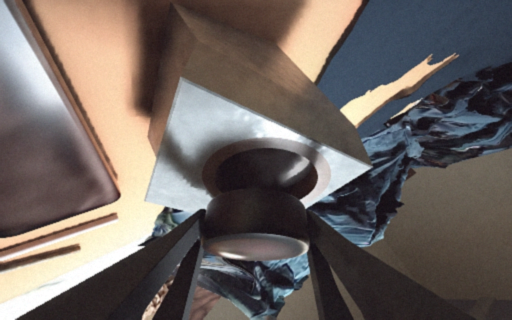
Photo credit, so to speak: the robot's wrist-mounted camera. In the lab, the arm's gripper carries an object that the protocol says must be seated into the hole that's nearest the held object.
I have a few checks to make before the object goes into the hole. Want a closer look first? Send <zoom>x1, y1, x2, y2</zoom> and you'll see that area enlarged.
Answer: <zoom>130, 100, 350, 320</zoom>
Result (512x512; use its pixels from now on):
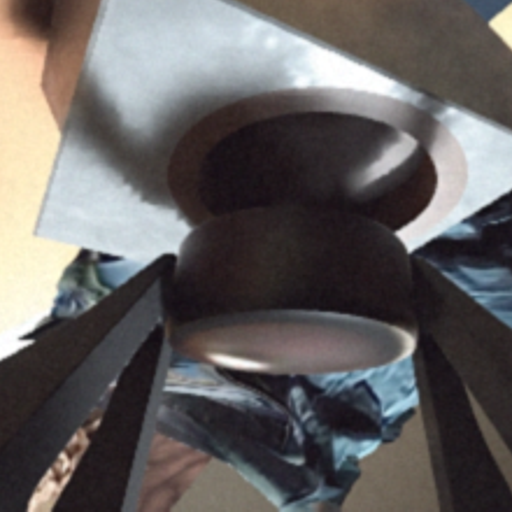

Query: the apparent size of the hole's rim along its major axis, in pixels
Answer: 240 px

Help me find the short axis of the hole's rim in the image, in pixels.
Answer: 137 px

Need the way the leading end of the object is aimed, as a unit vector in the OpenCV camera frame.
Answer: [0.02, -0.80, 0.60]

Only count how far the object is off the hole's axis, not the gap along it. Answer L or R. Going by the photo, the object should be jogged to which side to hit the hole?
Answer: R

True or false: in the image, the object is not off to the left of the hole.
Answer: False

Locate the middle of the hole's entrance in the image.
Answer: (316, 193)

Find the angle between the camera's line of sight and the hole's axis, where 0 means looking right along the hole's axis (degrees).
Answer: 56 deg

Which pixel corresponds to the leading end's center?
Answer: (293, 260)

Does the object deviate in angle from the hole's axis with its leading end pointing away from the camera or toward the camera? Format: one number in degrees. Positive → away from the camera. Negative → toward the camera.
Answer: -3

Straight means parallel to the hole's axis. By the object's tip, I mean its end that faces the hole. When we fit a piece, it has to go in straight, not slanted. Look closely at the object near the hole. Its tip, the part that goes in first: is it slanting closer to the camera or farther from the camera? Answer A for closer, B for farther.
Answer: A

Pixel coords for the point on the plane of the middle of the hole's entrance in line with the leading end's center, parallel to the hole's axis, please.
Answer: (294, 222)

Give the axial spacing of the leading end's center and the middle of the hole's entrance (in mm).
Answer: 10.2 mm

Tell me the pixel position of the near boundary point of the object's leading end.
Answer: (290, 204)

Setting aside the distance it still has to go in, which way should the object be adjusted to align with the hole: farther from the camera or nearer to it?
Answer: Nearer

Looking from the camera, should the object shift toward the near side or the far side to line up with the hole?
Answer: Near side

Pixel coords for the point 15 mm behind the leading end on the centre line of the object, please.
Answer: (292, 324)
